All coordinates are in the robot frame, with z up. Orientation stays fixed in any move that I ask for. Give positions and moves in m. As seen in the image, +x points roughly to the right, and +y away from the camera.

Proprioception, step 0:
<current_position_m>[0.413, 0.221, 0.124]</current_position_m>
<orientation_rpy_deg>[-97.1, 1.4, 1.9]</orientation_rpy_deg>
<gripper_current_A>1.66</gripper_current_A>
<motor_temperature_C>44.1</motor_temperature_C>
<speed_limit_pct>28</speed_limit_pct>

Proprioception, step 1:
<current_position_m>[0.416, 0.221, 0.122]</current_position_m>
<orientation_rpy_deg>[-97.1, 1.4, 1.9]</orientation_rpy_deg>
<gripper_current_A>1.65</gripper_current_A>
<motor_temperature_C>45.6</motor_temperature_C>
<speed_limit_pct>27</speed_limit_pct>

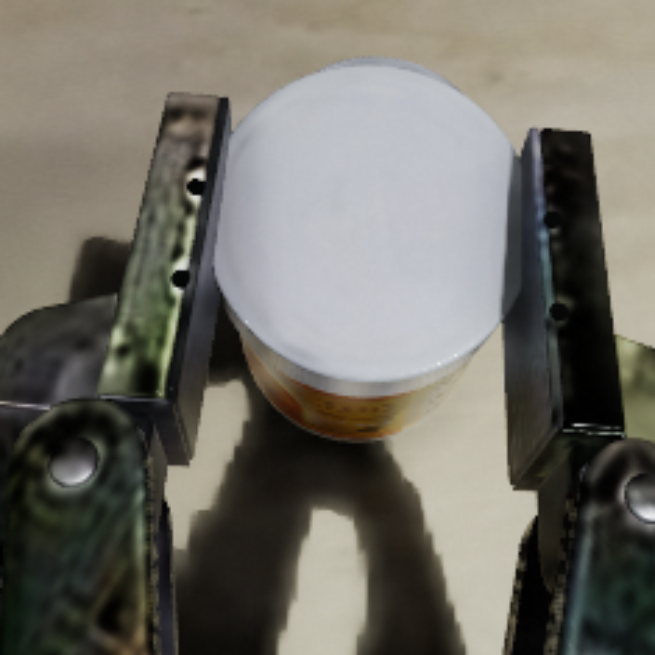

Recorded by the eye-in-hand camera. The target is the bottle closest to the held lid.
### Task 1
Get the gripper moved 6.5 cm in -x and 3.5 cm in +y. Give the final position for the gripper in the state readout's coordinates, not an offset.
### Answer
[0.351, 0.256, 0.122]
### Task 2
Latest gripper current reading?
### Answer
1.65 A
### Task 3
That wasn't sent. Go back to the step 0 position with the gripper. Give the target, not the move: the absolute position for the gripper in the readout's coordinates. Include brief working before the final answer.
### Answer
Now at [0.416, 0.221, 0.122]
Move by [-0.003, 0.000, 0.002]
x: 0.416 - 0.003 = 0.413
y: 0.221 + 0.000 = 0.221
z: 0.122 + 0.002 = 0.124
Final answer: [0.413, 0.221, 0.124]
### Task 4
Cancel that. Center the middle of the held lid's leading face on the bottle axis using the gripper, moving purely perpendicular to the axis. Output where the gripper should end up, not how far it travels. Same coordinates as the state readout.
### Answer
[0.417, 0.244, 0.122]
